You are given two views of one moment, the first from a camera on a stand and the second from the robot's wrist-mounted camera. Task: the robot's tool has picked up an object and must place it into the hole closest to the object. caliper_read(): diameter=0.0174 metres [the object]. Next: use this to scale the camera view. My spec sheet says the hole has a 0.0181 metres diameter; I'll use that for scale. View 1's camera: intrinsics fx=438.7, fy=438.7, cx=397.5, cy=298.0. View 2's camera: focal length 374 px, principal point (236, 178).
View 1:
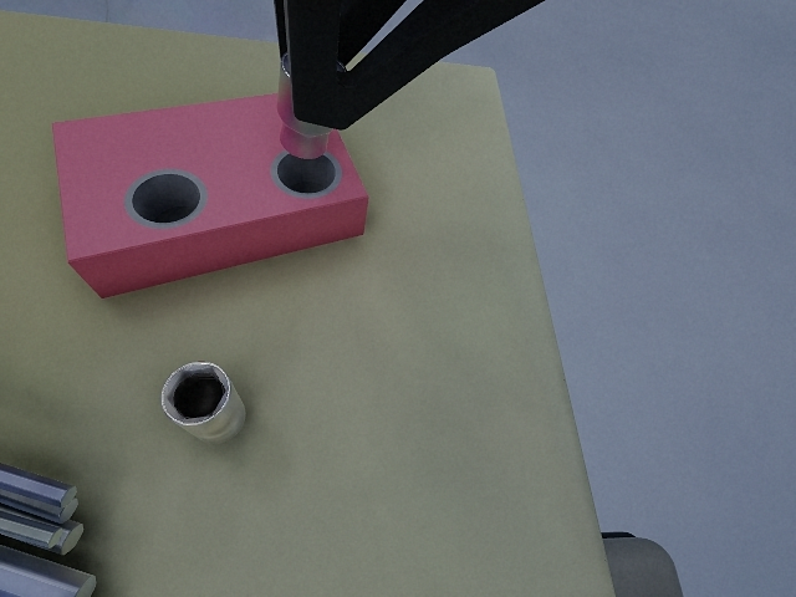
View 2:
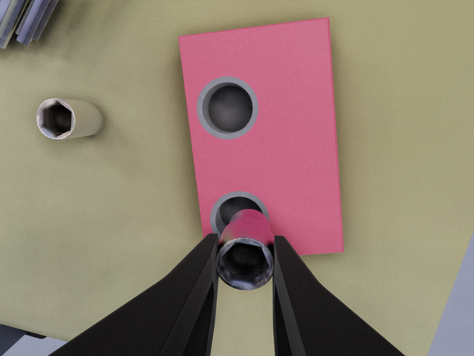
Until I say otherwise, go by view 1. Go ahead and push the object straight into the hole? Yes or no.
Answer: No. Swing the object's tail end 9° left, pivoting on its leading end. Shift the object 0.05 cm right and 0.40 cm towards the camera. Then slide it straight in.
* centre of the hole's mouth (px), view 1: (306, 171)
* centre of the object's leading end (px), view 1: (303, 141)
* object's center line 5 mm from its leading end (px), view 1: (305, 128)
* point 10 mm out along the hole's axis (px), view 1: (305, 147)
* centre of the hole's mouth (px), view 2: (239, 220)
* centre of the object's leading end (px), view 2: (249, 227)
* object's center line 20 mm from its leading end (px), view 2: (245, 256)
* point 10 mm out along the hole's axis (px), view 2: (237, 228)
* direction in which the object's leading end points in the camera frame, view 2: [0.09, -0.31, 0.95]
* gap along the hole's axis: 0.83 cm
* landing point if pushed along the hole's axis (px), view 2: (250, 220)
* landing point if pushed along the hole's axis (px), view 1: (304, 161)

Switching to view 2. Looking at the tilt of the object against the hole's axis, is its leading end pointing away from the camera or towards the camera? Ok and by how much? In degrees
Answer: towards, 9°

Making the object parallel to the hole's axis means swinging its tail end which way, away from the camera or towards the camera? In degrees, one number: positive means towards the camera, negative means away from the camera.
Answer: 9
